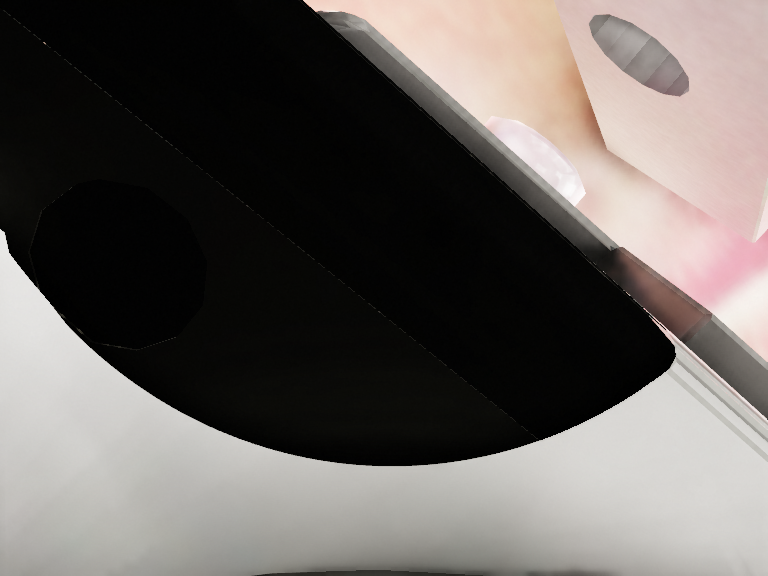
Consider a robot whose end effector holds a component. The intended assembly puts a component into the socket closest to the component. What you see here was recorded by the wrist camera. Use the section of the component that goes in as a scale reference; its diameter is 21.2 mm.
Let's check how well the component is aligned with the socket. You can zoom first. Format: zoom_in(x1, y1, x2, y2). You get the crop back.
zoom_in(348, 0, 768, 420)
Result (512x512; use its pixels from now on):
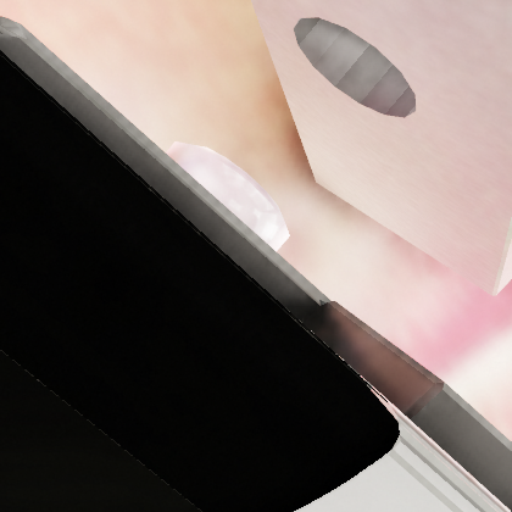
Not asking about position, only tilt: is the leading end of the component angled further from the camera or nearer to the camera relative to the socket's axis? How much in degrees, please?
Further, 4 deg
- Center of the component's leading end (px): (237, 182)
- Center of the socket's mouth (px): (353, 68)
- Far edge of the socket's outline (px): (336, 87)
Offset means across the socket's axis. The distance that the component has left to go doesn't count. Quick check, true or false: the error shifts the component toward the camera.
True
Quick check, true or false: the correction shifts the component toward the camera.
False
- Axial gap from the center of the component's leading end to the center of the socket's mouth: 0.0259 m
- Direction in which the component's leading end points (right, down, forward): [0.64, -0.76, -0.09]
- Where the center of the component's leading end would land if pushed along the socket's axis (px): (362, 31)
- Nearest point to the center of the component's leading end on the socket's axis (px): (240, 202)
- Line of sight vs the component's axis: 77 deg
